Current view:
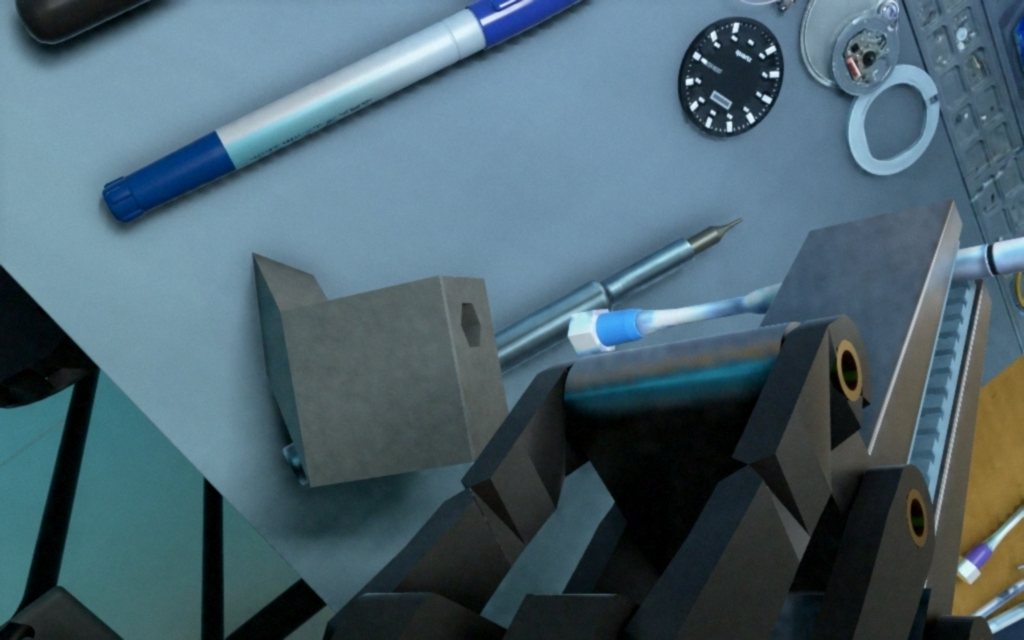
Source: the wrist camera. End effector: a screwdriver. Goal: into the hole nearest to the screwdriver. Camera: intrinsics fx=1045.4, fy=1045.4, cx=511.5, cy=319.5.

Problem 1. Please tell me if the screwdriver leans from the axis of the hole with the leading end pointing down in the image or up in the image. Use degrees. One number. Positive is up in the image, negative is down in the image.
0
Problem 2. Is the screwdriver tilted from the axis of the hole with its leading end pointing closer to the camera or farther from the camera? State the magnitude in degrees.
18° farther
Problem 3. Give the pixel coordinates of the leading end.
(580, 334)
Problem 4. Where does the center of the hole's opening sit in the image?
(471, 325)
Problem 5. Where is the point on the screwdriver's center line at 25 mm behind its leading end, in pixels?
(690, 314)
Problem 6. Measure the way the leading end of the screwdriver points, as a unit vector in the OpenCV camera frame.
[-0.77, 0.16, 0.62]
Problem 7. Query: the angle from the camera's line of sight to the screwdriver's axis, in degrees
55
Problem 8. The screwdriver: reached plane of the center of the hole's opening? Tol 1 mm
No
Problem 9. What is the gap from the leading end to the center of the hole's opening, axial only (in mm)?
22.0
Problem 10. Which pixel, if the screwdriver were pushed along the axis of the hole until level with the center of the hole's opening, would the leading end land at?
(479, 354)
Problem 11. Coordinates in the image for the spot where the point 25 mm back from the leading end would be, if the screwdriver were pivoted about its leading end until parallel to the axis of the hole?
(704, 310)
